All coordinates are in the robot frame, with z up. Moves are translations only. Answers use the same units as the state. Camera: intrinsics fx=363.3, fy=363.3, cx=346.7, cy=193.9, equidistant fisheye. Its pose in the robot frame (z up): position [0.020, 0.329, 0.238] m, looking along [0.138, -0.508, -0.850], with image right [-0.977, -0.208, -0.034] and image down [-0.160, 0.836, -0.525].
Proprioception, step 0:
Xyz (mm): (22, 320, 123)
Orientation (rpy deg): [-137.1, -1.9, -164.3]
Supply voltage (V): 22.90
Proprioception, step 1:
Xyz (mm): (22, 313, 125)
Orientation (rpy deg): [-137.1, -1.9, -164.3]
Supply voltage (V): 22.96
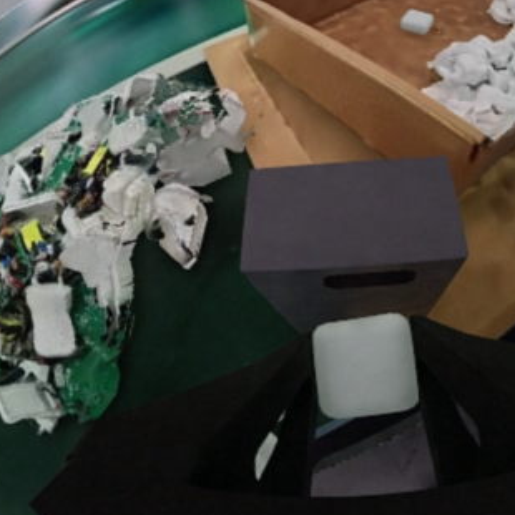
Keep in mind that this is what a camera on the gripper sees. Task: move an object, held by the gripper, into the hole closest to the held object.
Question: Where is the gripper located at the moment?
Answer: (22, 313, 125)
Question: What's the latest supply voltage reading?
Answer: 22.96 V
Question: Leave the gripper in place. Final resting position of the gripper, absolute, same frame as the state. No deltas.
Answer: (22, 313, 125)
